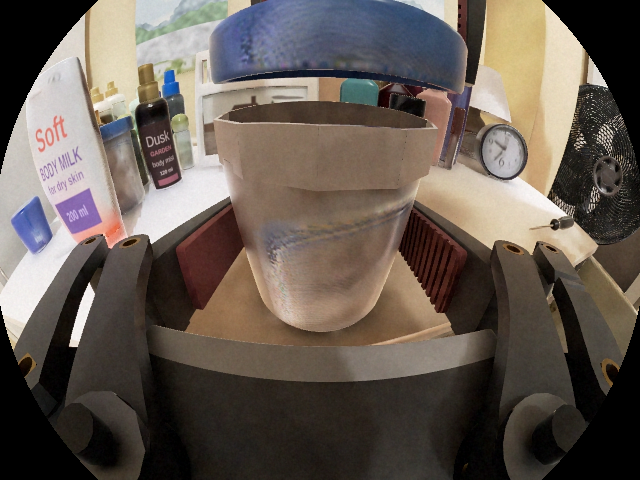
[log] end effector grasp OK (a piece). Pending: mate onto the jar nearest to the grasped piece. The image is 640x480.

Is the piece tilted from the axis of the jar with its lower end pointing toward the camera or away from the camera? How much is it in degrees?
1.2 degrees away

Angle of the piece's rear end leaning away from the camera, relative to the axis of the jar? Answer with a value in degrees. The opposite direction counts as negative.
-1.2

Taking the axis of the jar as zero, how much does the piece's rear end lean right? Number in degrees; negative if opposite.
-0.7

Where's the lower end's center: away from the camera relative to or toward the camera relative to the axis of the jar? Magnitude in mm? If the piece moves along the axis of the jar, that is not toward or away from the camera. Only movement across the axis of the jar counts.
Can't tell exactly from this view: somewhere between 5.0 mm toward and 12.0 mm away. I'd look again from closer, or from another side.

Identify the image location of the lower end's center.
[337, 76]

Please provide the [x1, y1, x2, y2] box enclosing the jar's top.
[213, 100, 435, 129]

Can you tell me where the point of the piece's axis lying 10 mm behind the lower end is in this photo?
[338, 51]

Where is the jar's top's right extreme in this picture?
[428, 120]

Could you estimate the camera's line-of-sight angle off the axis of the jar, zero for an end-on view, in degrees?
84.6

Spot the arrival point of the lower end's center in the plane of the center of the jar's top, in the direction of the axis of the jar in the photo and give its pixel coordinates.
[336, 107]

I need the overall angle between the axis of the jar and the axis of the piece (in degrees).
1.4
